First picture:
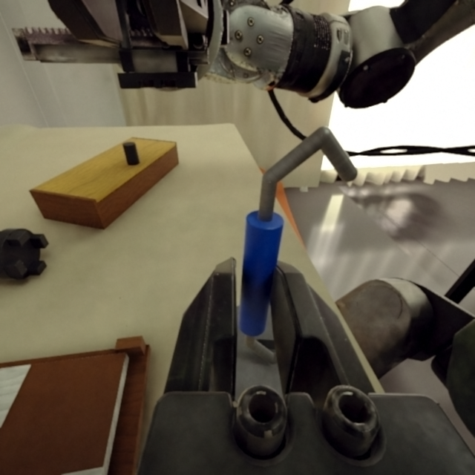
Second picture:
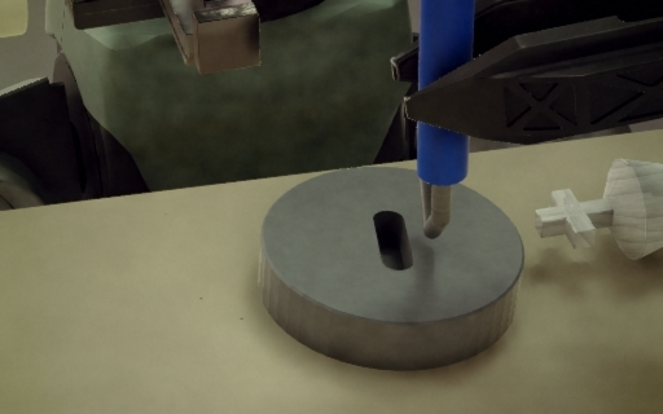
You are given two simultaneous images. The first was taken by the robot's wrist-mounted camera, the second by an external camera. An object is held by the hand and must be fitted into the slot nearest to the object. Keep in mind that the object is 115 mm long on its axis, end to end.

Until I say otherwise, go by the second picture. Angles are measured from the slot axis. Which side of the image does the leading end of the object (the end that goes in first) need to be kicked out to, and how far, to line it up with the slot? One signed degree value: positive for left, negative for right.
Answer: 5°
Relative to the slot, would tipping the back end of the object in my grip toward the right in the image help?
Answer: Yes
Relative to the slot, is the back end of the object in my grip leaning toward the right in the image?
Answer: No
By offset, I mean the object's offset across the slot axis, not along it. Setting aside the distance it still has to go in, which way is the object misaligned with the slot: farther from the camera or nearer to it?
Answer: Nearer
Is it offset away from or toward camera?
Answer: Toward
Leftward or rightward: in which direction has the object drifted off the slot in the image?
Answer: Rightward
